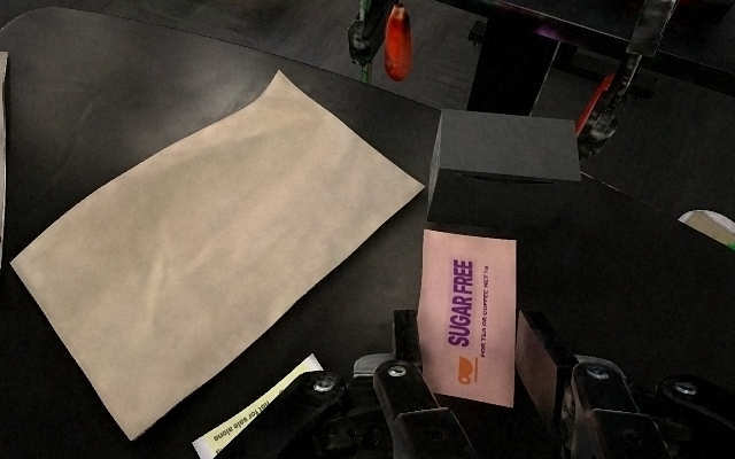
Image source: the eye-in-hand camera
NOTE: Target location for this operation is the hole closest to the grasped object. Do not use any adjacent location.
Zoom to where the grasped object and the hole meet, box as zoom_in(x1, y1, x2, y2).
zoom_in(300, 50, 680, 430)
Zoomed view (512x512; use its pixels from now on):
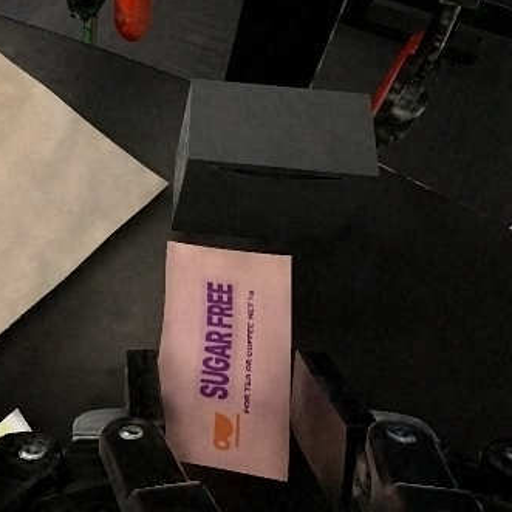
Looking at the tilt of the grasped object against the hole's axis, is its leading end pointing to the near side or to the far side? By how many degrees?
Near side, 0.9 degrees
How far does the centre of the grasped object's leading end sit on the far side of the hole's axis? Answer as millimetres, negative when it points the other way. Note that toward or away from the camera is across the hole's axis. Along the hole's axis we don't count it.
+1.3
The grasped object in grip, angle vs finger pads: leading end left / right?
Right
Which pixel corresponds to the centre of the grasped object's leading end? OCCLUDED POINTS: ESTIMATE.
(228, 248)
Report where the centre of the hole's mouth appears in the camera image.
(278, 175)
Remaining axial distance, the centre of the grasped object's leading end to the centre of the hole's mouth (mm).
24.0 mm
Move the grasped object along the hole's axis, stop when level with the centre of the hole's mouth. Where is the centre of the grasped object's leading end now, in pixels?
(229, 179)
